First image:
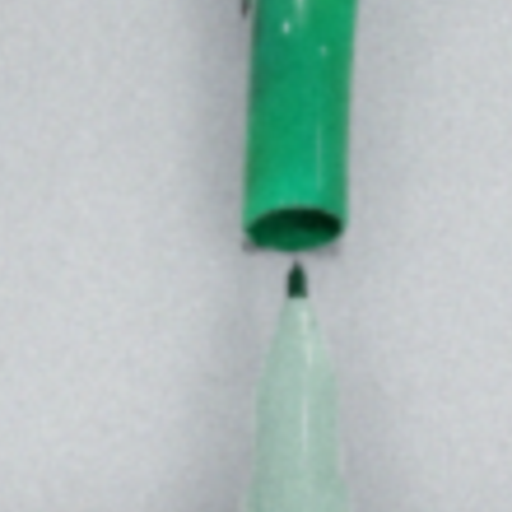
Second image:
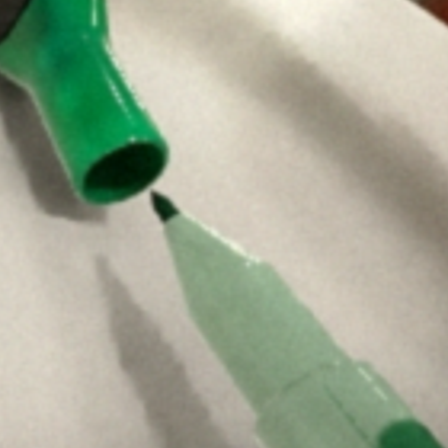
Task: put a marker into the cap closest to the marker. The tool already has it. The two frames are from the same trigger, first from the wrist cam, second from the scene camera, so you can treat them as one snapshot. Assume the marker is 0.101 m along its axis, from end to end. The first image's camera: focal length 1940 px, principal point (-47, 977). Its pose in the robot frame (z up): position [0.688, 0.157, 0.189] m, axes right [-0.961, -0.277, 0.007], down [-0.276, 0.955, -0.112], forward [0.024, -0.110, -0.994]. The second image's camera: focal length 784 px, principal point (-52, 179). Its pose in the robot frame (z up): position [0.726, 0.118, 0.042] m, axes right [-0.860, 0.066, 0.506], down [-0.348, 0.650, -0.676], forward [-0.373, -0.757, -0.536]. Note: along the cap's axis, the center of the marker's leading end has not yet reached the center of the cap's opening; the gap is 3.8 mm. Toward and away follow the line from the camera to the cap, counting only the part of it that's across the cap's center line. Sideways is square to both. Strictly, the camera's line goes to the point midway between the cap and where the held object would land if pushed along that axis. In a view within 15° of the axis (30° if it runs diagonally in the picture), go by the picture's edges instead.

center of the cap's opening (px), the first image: (294, 229)
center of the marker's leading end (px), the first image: (296, 258)
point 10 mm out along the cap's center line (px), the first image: (293, 328)
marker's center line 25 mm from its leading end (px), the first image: (296, 496)
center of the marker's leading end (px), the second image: (150, 189)
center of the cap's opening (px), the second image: (123, 173)
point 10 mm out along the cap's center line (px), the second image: (165, 251)
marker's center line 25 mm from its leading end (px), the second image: (313, 402)
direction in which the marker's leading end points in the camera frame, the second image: [-0.32, -0.64, 0.70]
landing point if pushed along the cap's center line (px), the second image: (134, 161)
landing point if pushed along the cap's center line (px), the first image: (297, 220)
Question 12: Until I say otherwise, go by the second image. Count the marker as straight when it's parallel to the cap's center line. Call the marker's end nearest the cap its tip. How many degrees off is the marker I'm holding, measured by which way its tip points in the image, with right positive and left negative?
-7°
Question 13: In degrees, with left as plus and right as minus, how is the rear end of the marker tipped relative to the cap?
-7°
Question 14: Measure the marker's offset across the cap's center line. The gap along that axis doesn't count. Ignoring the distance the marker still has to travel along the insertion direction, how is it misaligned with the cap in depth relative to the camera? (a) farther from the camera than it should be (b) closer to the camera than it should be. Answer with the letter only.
b
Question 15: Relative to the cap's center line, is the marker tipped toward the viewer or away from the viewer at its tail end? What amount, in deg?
toward, 5°
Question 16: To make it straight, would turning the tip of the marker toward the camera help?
Yes
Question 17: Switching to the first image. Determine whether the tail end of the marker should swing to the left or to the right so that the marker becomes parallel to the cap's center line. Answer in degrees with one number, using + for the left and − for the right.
1
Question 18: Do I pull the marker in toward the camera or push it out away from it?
Push it out away from the camera, 2 mm.
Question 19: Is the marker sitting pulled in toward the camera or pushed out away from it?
Pulled in toward the camera, 2 mm.
